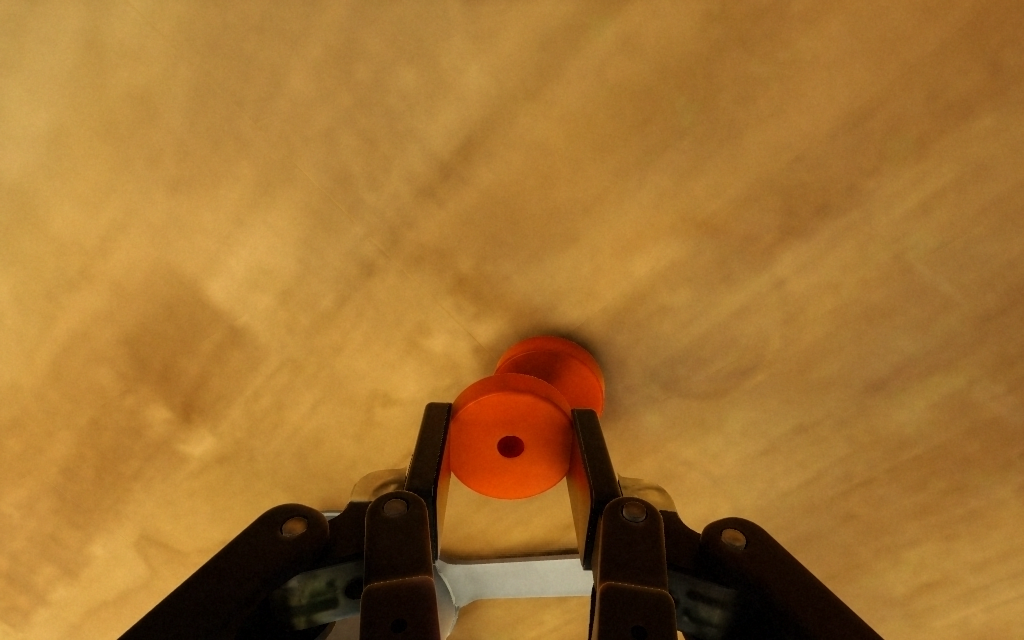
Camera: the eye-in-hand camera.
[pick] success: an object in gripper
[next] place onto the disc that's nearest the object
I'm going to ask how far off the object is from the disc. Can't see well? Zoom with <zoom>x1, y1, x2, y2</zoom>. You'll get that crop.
<zoom>400, 290, 690, 580</zoom>
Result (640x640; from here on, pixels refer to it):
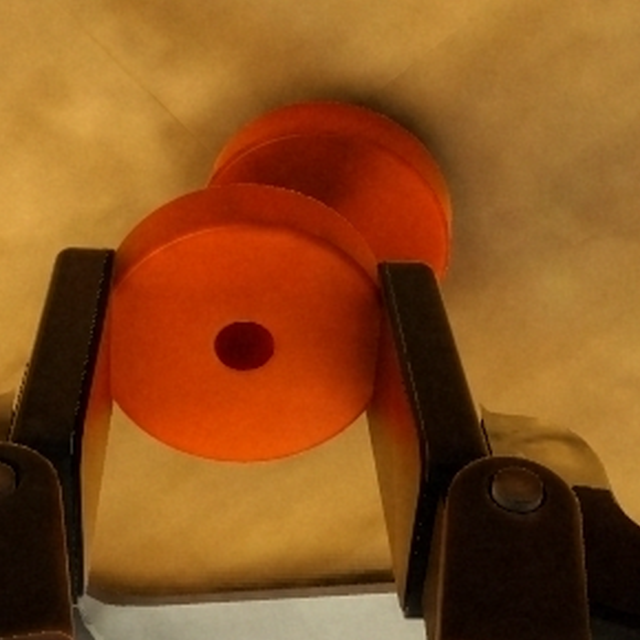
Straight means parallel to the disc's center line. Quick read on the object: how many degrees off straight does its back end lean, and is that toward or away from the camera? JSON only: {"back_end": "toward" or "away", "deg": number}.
{"back_end": "toward", "deg": 2}
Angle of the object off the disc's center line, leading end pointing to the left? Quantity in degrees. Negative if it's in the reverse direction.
10
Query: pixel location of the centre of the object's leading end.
[243, 301]
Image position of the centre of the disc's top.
[320, 244]
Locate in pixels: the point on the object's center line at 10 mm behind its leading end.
[244, 350]
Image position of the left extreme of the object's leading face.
[104, 280]
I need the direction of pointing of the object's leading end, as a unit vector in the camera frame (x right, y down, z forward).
[-0.01, -0.42, 0.91]
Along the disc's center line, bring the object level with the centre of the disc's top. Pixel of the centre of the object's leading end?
[265, 224]
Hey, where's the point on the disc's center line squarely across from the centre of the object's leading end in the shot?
[304, 323]
